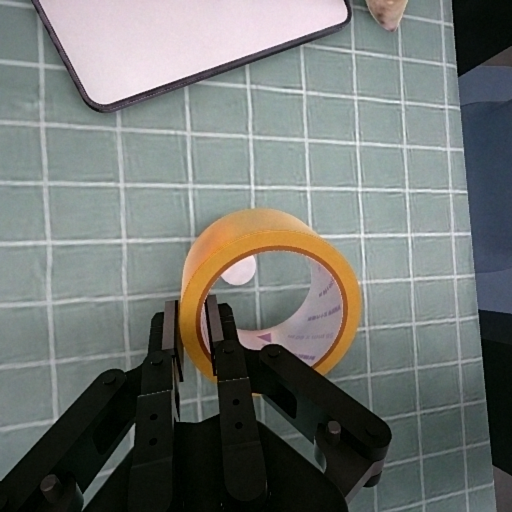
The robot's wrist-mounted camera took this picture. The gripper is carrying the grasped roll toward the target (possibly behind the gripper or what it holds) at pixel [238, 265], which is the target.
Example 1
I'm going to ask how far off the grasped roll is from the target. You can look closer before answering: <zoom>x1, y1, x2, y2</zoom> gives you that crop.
<zoom>130, 190, 390, 450</zoom>
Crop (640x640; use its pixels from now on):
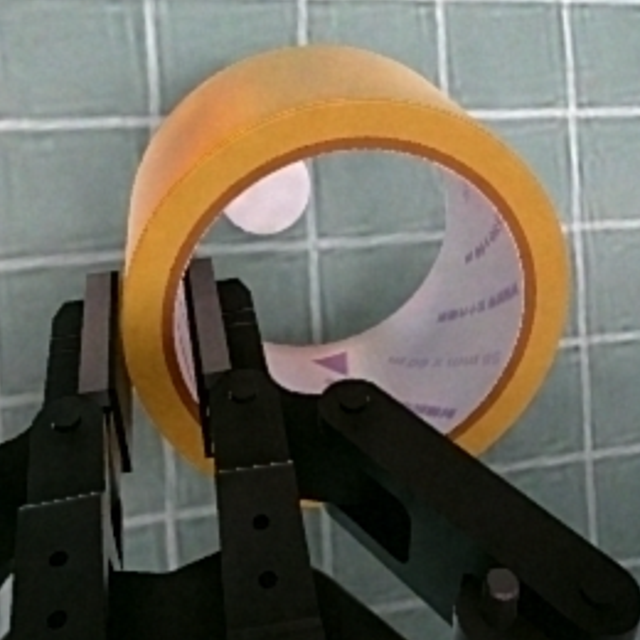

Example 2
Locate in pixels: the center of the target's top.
(266, 186)

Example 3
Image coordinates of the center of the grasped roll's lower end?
(312, 221)

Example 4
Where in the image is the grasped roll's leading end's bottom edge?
(302, 378)

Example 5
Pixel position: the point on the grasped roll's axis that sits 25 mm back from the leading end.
(329, 260)

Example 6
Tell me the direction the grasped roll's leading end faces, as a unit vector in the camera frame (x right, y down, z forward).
[-0.16, -0.31, 0.94]

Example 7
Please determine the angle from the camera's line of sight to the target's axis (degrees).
14

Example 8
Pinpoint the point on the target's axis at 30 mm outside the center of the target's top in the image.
(294, 186)

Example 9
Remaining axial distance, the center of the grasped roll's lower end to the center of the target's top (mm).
Unclear from nearly end-on: probably 14 to 42 mm. A side view would help.

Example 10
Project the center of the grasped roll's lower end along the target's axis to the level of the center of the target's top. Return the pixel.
(279, 217)

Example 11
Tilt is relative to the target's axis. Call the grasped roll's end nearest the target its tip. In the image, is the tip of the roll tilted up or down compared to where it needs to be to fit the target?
up

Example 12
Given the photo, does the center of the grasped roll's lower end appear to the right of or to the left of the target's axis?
right

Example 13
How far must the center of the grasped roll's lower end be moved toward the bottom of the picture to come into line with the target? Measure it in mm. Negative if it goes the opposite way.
-9

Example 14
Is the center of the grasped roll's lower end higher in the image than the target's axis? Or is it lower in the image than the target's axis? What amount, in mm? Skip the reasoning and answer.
9 mm lower

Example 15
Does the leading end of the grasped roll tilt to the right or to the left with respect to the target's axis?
right

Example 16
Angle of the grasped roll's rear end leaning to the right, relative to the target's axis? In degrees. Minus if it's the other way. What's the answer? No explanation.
-7
